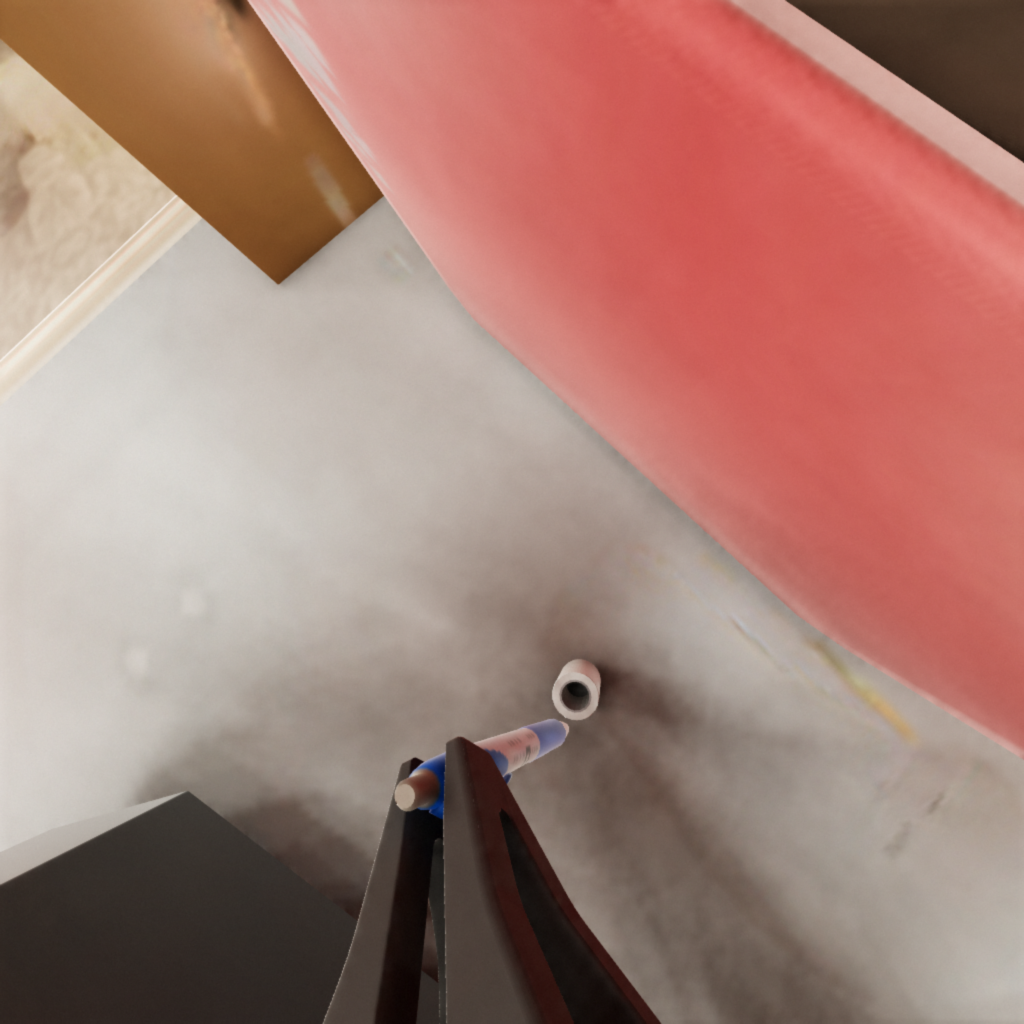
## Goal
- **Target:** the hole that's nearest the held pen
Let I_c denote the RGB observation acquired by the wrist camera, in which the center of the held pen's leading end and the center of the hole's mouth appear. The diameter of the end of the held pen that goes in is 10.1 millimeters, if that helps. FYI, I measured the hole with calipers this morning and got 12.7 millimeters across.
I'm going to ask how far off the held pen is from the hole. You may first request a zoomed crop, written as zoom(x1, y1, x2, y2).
zoom(510, 660, 640, 790)
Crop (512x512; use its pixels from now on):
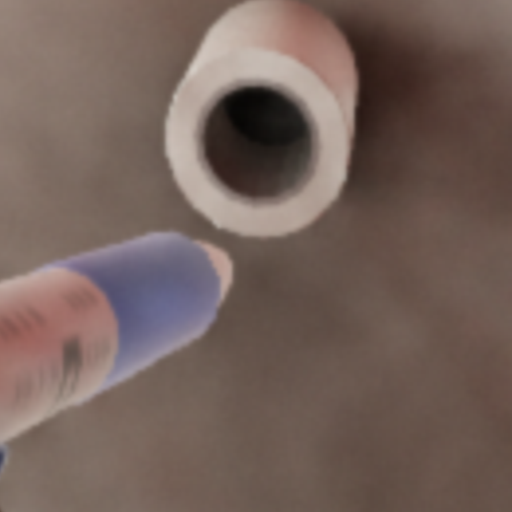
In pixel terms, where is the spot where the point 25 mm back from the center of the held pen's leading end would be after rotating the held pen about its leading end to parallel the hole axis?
(189, 344)
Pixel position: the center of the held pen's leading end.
(212, 269)
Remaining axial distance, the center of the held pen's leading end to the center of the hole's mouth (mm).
Hard to tell from nearly end-on: probably 13 to 40 mm. A look from the side would help.
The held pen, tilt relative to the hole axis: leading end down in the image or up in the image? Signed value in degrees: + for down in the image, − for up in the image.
10
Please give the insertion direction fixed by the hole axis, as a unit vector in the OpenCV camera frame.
[0.18, 0.12, 0.97]
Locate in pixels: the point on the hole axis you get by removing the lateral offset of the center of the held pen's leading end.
(241, 195)
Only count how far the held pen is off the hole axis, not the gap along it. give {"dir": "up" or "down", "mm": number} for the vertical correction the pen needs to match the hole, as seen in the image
{"dir": "up", "mm": 7.7}
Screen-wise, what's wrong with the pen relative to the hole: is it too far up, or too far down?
It's too far down on the screen.
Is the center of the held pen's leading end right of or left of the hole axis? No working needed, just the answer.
left
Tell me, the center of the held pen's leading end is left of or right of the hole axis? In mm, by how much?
3.1 mm left
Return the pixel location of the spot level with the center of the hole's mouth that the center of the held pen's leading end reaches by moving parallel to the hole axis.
(231, 208)
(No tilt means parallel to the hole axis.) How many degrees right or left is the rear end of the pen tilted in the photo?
6° left.
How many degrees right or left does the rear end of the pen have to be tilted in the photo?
6° right.
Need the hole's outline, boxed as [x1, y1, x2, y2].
[203, 86, 311, 198]
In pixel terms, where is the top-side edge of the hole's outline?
(256, 85)
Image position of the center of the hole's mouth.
(257, 142)
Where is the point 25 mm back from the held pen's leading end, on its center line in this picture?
(160, 293)
